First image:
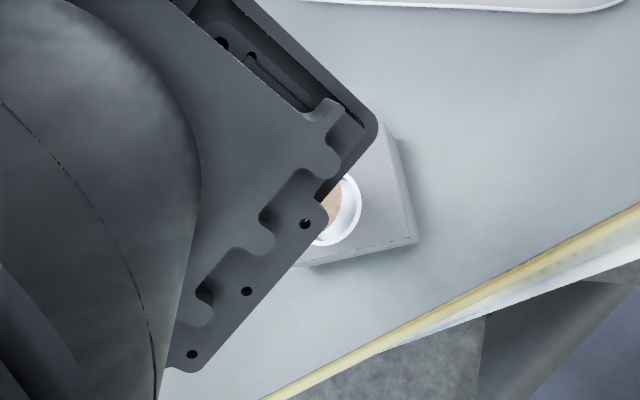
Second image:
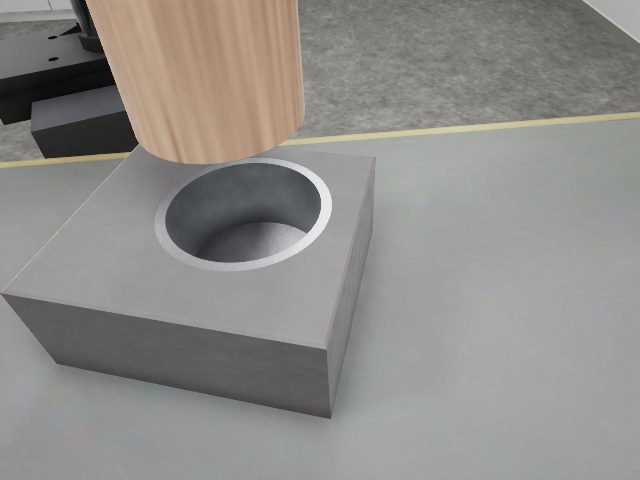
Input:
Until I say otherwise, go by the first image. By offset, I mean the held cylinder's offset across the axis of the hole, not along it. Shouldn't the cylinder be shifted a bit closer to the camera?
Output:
No
